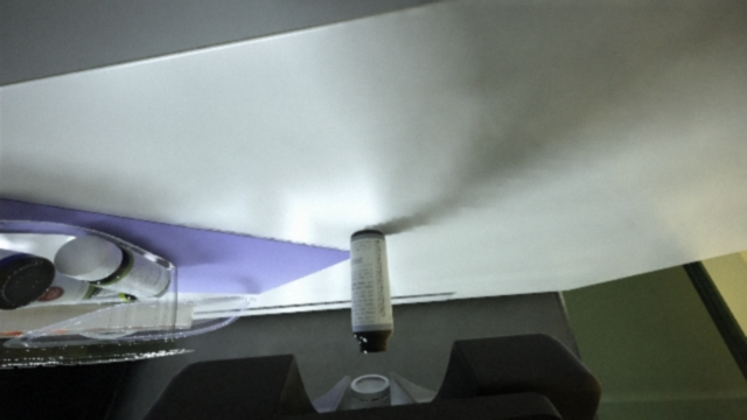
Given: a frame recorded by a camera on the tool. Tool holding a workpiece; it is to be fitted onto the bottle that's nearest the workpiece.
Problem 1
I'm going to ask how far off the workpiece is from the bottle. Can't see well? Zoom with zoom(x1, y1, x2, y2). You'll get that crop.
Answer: zoom(330, 300, 450, 420)
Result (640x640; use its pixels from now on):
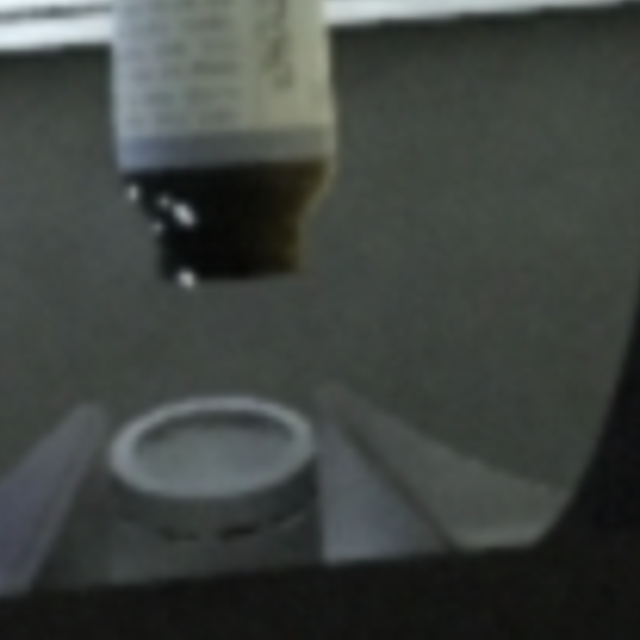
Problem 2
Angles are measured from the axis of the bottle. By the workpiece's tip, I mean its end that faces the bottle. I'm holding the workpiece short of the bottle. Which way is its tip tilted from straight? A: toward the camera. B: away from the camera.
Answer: A
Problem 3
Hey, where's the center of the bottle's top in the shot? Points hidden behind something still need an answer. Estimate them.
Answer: [233, 273]
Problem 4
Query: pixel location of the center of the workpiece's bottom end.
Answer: [213, 443]
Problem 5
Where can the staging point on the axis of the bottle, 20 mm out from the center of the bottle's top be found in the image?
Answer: [245, 497]
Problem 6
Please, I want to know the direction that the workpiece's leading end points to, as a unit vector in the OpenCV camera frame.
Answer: [-0.06, -0.98, 0.19]
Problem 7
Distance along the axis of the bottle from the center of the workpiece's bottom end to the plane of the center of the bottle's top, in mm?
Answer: 14.6 mm
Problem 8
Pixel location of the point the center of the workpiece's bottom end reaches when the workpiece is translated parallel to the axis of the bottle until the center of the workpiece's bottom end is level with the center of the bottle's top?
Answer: [205, 278]
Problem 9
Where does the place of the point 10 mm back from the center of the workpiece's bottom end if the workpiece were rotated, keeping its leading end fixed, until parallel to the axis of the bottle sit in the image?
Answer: [219, 565]
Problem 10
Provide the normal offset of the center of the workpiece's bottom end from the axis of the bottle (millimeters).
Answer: 5.0
